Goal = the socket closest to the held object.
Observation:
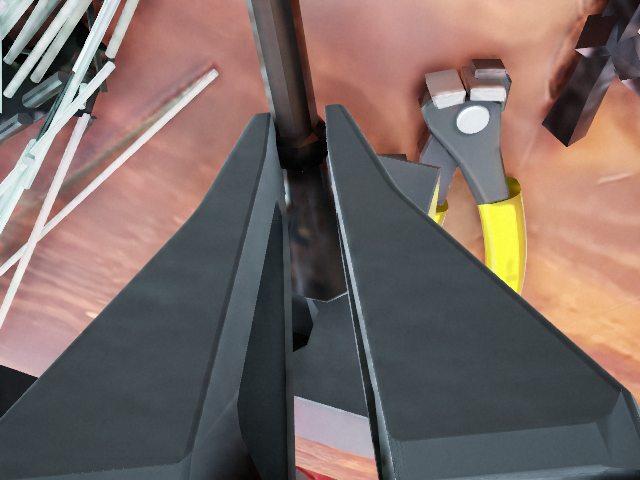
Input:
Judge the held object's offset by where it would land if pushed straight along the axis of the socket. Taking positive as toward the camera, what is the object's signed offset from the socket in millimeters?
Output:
-2 mm
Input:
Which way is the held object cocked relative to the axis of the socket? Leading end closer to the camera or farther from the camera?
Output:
closer
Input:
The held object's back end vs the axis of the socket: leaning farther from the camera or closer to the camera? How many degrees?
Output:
farther, 18°
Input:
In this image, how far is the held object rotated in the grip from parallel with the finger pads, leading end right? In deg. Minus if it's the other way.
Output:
1
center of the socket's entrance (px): [270, 316]
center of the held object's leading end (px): [325, 279]
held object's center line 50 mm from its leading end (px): [287, 79]
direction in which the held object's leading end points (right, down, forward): [0.13, 0.68, 0.72]
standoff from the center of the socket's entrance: 7 mm
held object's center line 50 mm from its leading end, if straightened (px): [301, 148]
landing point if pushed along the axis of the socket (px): [328, 292]
